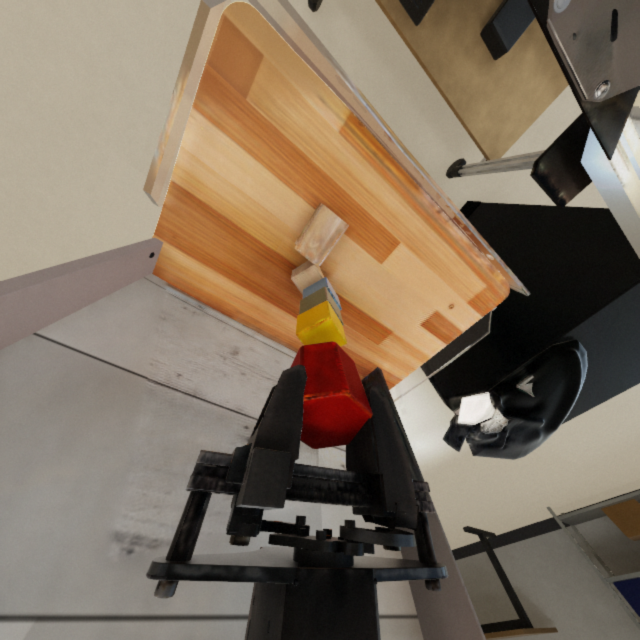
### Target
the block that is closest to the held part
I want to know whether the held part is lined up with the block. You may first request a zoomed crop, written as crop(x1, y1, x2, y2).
crop(220, 320, 400, 500)
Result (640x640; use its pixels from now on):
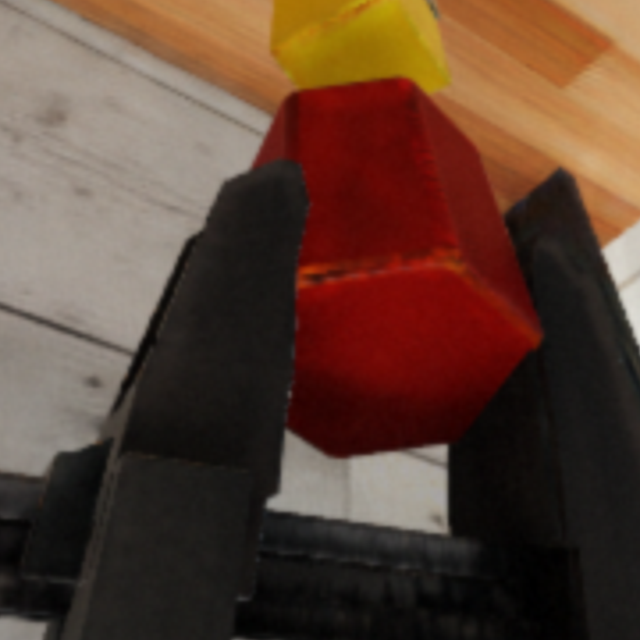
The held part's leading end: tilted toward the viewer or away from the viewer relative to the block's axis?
away
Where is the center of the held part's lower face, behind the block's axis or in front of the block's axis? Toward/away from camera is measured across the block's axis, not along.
behind
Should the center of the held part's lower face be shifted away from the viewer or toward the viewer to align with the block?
toward
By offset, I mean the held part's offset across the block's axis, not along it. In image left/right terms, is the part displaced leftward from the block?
Yes
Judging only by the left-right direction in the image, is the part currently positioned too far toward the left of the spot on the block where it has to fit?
Yes
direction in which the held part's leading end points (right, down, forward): [-0.08, -0.46, 0.88]
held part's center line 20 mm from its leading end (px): (372, 251)
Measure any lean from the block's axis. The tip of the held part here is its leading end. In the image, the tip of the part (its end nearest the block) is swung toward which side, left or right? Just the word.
left
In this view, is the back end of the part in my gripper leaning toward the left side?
No
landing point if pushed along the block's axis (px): (354, 79)
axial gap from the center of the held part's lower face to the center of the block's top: 26 mm
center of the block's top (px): (362, 70)
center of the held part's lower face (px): (361, 167)
